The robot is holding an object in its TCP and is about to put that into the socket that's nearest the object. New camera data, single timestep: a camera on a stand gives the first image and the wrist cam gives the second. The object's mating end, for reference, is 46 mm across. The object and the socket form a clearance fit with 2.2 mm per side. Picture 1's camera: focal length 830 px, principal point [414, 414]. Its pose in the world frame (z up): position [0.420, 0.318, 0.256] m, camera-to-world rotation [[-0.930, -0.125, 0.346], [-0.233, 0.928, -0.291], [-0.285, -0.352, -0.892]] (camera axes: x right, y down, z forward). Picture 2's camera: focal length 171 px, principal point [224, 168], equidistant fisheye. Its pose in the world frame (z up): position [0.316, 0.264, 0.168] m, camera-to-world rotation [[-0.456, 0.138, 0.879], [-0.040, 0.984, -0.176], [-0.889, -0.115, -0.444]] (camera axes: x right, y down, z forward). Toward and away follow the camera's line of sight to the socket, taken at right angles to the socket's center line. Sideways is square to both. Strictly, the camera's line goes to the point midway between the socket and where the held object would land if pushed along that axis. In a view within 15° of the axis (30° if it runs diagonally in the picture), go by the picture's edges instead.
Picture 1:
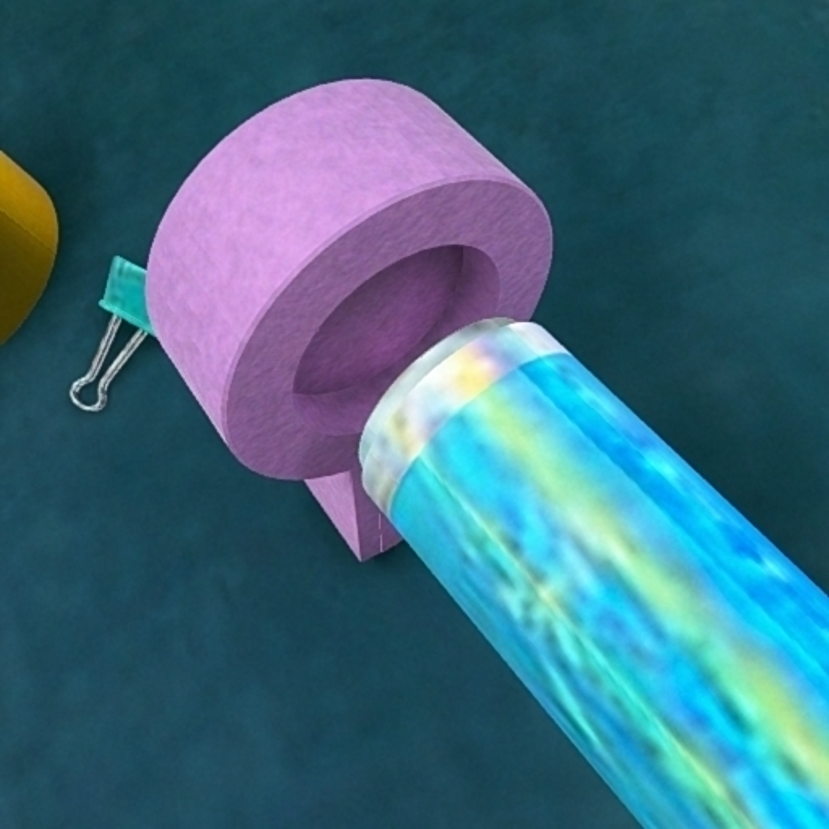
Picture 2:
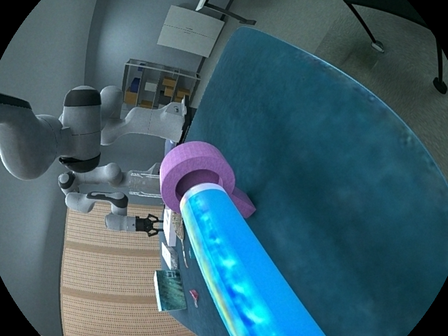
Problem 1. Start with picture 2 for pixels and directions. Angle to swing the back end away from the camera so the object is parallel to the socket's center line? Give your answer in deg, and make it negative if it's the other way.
1
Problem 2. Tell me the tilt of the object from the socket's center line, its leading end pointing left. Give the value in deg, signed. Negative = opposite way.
4
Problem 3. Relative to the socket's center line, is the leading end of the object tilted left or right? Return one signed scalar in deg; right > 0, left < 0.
-4
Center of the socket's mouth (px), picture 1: [401, 347]
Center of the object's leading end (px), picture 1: [441, 397]
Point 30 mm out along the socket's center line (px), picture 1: [490, 451]
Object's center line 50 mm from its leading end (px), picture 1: [625, 593]
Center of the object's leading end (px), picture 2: [202, 199]
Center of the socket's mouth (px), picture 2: [199, 189]
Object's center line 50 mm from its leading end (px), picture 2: [221, 240]
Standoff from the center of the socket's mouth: 15 mm
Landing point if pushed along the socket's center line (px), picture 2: [199, 190]
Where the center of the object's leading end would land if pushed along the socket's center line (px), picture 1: [399, 347]
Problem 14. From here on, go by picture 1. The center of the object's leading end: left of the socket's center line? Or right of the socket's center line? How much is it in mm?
0 mm
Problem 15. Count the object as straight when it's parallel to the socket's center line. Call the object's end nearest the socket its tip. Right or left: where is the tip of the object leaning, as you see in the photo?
left
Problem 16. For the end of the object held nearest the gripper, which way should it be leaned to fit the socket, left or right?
left
